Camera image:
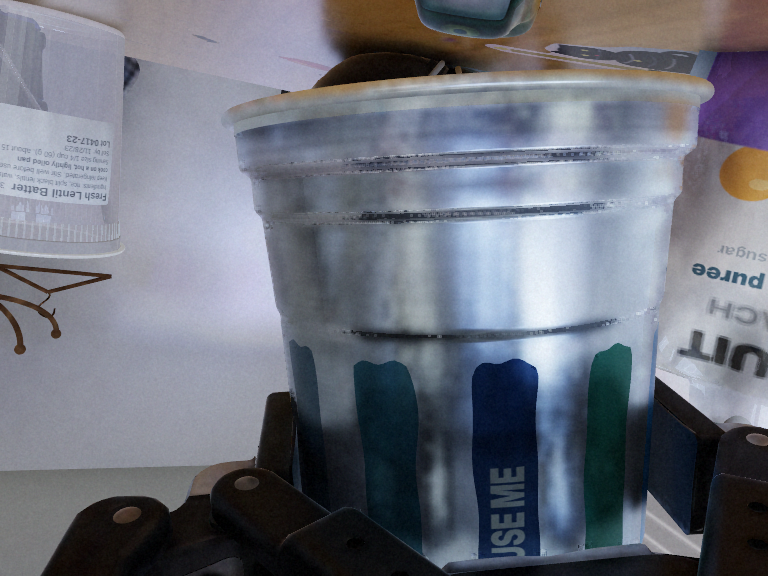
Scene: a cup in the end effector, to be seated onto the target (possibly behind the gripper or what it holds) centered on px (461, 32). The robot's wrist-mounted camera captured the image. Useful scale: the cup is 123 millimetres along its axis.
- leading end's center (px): [457, 106]
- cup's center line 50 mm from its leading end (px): [464, 341]
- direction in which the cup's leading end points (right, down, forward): [-0.05, -0.99, -0.15]
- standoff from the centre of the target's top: 14.1 mm
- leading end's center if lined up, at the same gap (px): [447, 103]
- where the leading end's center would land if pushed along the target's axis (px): [471, 36]
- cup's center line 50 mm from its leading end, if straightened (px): [411, 336]
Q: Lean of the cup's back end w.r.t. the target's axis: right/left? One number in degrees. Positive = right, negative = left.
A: +13.2
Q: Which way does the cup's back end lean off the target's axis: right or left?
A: right
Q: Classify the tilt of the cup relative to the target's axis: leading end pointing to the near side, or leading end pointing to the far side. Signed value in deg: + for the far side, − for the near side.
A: +0.3
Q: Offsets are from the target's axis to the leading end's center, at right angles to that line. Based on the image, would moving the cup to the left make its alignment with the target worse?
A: No
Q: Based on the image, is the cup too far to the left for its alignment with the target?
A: No
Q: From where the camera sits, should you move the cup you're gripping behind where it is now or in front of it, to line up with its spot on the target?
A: In front
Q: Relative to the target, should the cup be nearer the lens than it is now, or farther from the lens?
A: Nearer
